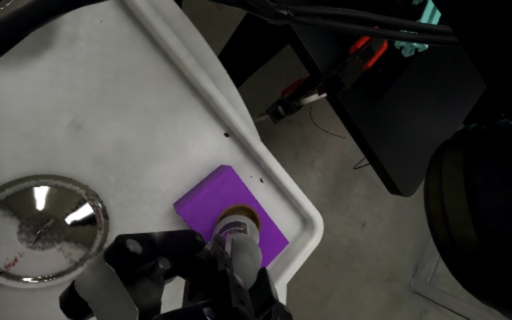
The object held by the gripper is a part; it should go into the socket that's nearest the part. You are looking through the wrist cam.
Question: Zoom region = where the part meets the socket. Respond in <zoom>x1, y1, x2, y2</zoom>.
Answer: <zoom>170, 170, 310, 310</zoom>
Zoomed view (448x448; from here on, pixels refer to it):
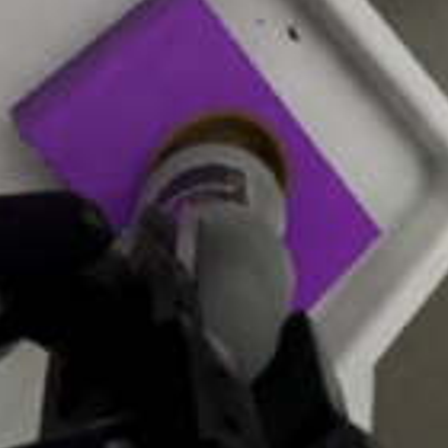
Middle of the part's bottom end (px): (211, 214)
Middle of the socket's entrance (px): (219, 186)
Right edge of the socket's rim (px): (284, 178)
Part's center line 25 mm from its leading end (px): (212, 248)
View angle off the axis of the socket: 25 degrees
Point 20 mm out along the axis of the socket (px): (241, 205)
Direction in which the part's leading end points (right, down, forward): [-0.09, -0.04, 1.00]
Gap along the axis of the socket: 12 mm
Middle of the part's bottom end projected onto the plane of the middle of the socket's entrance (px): (199, 203)
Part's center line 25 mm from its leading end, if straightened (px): (241, 243)
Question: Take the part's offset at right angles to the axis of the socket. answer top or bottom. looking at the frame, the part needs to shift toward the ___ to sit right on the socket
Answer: top
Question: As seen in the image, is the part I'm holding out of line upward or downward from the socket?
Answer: downward
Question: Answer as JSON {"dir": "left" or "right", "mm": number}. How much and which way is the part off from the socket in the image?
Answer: {"dir": "left", "mm": 7}
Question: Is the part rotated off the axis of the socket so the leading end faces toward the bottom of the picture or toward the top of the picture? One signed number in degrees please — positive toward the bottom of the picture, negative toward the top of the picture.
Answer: -1
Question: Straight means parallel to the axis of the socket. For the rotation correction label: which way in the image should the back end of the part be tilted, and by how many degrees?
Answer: Right, 18°
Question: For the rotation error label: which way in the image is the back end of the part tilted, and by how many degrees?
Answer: Left, 18°
